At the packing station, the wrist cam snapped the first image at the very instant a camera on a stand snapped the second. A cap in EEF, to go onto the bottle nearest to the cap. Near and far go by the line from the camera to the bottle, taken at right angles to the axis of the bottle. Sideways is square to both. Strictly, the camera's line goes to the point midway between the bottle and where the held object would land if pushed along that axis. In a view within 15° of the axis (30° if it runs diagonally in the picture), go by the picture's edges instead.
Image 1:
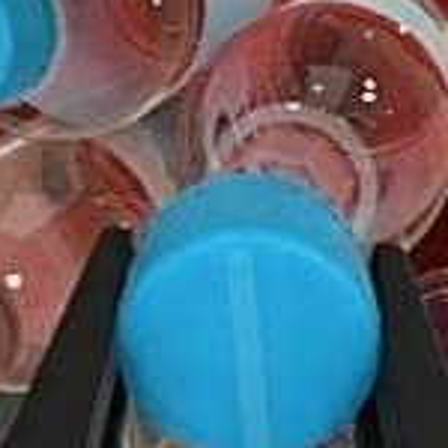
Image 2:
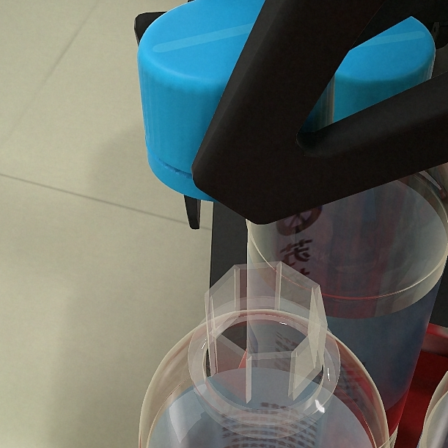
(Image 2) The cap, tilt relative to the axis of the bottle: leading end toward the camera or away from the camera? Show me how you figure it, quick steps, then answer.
If it were straight, the cap would be seen about 44° from end-on
It's seen about 55° from end-on
Its tail end leans 55 - 44 = 11° away from the camera, so its leading end points toward the camera
=> Toward
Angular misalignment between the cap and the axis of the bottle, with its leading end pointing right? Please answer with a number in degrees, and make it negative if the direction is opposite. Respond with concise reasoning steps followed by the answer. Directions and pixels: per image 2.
Leading end at (238, 146)
20 mm back along its center line: (233, 34)
If it were straight, that would be at (237, 49)
The difference has a component of 4.5 px left
At about 6.94 px/mm, that's 4.5 / 6.94 = 0.6 mm
Its tail end leans asin(0.6 / 20) = 2° that way, so its leading end points right
=> 2
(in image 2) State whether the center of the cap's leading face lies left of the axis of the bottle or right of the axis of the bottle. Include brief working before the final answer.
Leading end at (238, 146), bottle at (264, 308)
Gap along the axis ≈ 42.2 mm
Pushed straight on, it lands at (239, 294)
Its miss has a component of 25.1 px left
Scale that way ≈ 5.16 px/mm
Offset = 25.1 / 5.16 = 4.9 mm
=> Left
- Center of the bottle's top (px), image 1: (272, 219)
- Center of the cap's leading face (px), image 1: (248, 286)
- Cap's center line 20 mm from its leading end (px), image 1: (248, 353)
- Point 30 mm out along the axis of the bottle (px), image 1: (235, 280)
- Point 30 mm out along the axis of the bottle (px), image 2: (267, 209)
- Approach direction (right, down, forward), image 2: [0.15, 0.62, 0.77]
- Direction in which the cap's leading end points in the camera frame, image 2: [0.15, 0.76, 0.63]
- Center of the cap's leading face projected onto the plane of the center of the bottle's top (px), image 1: (298, 197)
